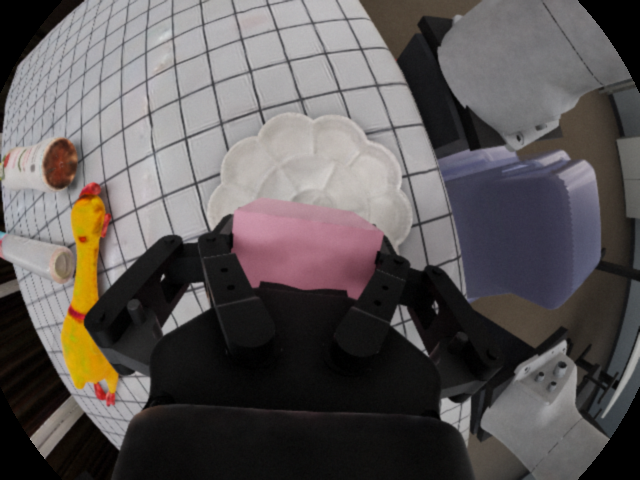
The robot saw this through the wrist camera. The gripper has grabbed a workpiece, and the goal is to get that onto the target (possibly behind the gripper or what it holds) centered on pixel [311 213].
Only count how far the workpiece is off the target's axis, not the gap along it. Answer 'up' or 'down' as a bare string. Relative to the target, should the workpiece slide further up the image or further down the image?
up
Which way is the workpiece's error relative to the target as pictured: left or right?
Left
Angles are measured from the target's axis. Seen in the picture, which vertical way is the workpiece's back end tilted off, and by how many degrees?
Down, 7°
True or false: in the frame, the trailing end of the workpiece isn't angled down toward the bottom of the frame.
False
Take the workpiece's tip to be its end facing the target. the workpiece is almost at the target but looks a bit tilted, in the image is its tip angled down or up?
its tip is angled up.
